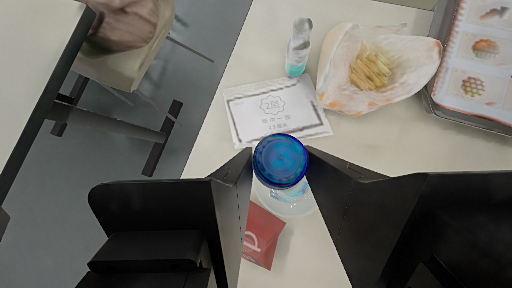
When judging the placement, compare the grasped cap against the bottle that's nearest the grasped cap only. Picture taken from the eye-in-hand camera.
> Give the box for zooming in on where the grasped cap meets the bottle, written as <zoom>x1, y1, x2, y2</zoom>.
<zoom>200, 100, 330, 230</zoom>
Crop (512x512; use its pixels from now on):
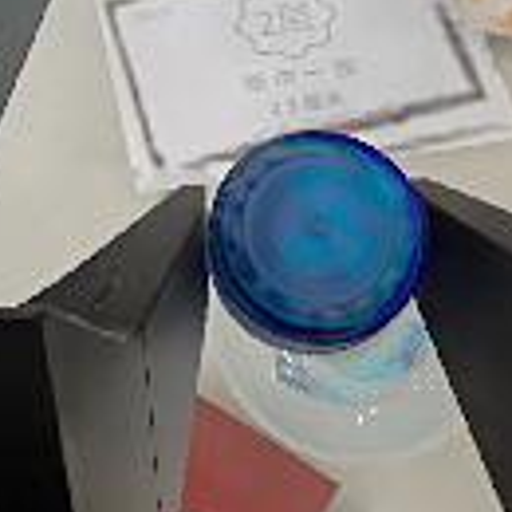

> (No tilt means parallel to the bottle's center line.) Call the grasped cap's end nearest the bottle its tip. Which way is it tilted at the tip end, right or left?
left

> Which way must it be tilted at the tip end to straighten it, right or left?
right

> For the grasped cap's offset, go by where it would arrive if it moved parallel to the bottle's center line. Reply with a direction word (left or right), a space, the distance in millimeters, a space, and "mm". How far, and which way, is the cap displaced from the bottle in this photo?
left 10.9 mm

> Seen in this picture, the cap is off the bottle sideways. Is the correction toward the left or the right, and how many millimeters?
Toward the right, 10.9 mm

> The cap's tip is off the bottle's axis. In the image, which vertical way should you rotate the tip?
Up

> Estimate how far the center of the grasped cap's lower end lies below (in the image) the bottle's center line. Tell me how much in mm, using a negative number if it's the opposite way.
-11.4

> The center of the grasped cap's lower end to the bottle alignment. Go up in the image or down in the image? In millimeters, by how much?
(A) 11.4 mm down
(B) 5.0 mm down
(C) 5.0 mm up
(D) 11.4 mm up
A
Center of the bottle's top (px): (373, 321)
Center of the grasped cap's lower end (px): (306, 253)
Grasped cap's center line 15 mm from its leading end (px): (319, 229)
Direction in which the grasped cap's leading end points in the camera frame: [0.01, 0.34, 0.94]
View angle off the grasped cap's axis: 14.5°

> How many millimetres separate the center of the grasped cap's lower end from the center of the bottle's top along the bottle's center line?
Unclear from nearly end-on: probably 2 to 15 mm. A side view would help.
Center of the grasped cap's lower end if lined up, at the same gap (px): (377, 325)
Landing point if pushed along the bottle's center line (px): (306, 253)
